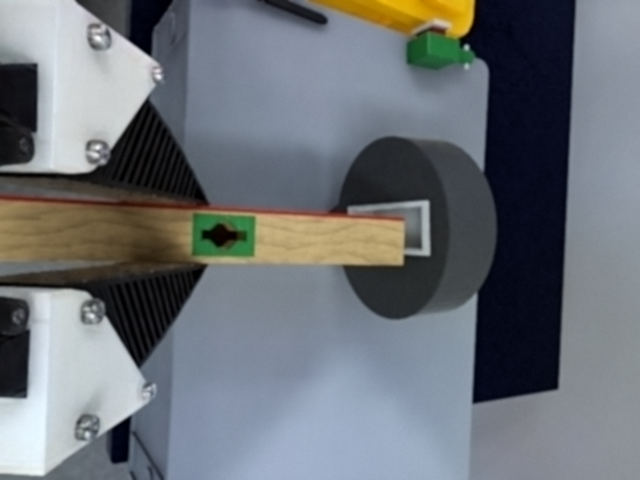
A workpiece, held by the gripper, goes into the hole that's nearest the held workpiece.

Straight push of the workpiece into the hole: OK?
Not yet. Swing the workpiece's rear end 4° toward the bottom of the picture and 6° toward the viewer, pivoting on its leading end. Shift the workpiece 6.8 mm toward the top of the picture and 7.2 mm away from the viewer. Then push it straight in.
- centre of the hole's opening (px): [384, 228]
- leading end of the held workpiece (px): [371, 240]
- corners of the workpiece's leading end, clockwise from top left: [346, 219], [405, 217], [403, 265], [344, 258]
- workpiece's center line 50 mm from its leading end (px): [295, 237]
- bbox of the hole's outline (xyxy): [352, 205, 422, 251]
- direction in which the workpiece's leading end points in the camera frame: [0.91, 0.03, 0.42]
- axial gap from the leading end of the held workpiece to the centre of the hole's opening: 15.6 mm
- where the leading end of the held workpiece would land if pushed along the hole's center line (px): [392, 239]
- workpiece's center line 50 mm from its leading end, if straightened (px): [299, 243]
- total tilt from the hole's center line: 7°
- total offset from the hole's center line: 9.9 mm
